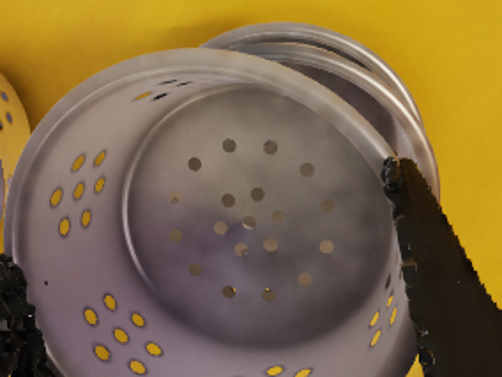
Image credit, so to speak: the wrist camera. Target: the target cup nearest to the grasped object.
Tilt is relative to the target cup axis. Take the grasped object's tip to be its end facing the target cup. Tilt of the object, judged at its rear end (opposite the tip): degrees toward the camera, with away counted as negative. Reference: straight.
11°
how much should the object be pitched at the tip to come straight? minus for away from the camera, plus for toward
+11°
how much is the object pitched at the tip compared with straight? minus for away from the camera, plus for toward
-11°
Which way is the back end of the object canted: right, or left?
It's canted left.
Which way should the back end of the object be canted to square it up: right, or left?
It should be canted right.
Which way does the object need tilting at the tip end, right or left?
Left
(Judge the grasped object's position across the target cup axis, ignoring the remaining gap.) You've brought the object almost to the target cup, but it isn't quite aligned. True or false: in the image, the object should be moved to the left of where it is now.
False
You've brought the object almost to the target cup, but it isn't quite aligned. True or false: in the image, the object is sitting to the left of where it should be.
True
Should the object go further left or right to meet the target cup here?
right
